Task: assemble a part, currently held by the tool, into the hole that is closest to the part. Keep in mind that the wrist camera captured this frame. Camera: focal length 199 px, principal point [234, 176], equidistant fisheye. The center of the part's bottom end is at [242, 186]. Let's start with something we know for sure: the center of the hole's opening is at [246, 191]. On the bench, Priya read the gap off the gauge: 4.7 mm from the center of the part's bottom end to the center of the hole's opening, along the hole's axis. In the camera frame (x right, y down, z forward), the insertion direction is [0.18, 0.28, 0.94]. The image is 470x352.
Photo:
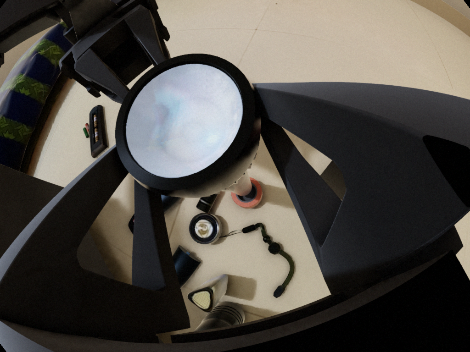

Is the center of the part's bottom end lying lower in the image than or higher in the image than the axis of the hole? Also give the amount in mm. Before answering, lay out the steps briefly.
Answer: Leading end at [242, 186], hole at [246, 191]
Gap along the axis ≈ 4.7 mm
Pushed straight in, it lands at [243, 187]
Its miss has a component of 4.5 px toward the top of the picture
Scale that way ≈ 0.65 px/mm
Offset = 4.5 / 0.65 = 6.9 mm
Answer: 6.9 mm higher
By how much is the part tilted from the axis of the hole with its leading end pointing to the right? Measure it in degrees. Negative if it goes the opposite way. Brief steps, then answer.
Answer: Leading end at [242, 186]
50 mm back along its center line: [239, 183]
If it were straight, that would be at [237, 177]
The difference has a component of 2.5 px to the right
At about 0.79 px/mm, that's 2.5 / 0.79 = 3.2 mm
Its rear end leans asin(3.2 / 50) = 4° that way, so its leading end points to the left
Answer: -4
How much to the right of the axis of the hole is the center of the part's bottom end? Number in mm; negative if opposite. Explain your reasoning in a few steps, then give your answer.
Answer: Leading end at [242, 186], hole at [246, 191]
Gap along the axis ≈ 4.7 mm
Pushed straight in, it lands at [243, 187]
Its miss has a component of 3.2 px to the left
Scale that way ≈ 0.66 px/mm
Offset = 3.2 / 0.66 = 4.8 mm
Answer: -4.8
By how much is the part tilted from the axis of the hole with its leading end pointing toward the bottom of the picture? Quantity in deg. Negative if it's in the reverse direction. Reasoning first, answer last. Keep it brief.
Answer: Leading end at [242, 186]
50 mm back along its center line: [239, 183]
If it were straight, that would be at [237, 177]
The difference has a component of 5.6 px toward the bottom of the picture
At about 0.78 px/mm, that's 5.6 / 0.78 = 7.2 mm
Its rear end leans asin(7.2 / 50) = 8° that way, so its leading end points toward the top of the picture
Answer: -8
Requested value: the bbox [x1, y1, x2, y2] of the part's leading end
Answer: [233, 177, 251, 195]
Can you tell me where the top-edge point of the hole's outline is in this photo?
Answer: [246, 182]
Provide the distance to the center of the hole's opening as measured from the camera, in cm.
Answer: 29.9 cm
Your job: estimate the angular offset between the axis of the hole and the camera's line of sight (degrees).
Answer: 14
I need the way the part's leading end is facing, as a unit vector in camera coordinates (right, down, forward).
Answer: [0.11, 0.14, 0.98]
